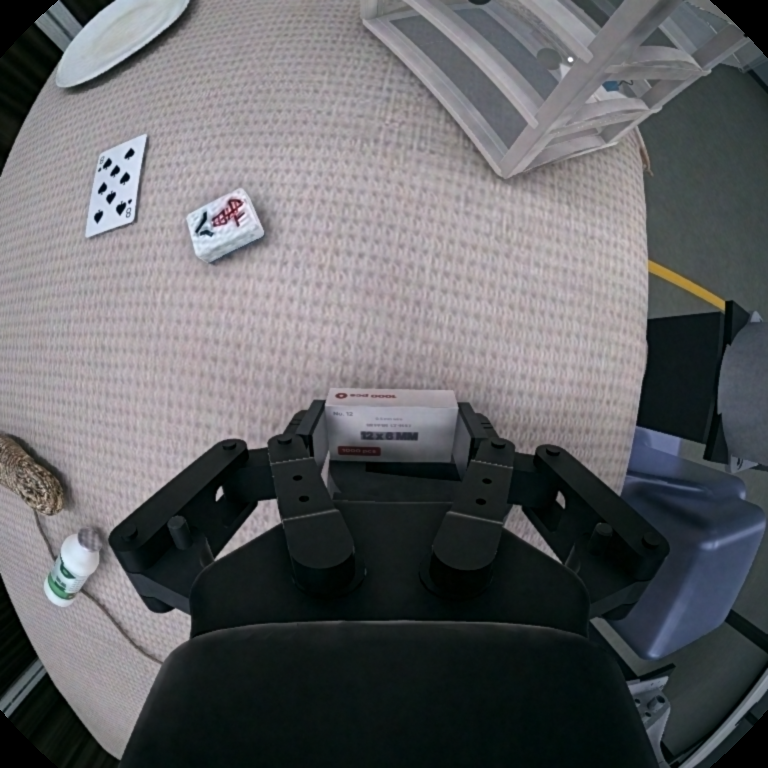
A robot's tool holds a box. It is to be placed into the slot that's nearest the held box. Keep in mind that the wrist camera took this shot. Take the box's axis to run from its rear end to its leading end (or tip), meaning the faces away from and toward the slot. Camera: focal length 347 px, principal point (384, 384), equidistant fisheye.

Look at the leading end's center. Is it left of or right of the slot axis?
Left

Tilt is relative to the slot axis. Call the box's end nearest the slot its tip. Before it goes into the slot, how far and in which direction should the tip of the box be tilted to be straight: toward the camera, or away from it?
11.6° toward the camera

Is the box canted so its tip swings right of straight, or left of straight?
Right

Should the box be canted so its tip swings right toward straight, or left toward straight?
Left

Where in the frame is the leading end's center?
(390, 452)

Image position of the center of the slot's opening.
(424, 469)

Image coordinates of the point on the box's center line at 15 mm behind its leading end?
(391, 426)

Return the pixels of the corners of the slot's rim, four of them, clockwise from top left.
(366, 453), (475, 465), (483, 483), (365, 471)

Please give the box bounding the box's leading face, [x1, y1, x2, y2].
[329, 440, 450, 462]

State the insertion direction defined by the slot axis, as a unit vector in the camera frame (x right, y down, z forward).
[-0.15, 0.94, 0.31]

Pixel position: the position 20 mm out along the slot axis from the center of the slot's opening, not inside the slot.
(433, 432)

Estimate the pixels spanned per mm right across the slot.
2.1

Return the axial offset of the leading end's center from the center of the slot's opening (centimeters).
0.6

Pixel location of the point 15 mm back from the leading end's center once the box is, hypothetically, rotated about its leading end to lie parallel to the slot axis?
(395, 423)

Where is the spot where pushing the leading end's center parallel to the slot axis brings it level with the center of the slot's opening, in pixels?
(388, 462)
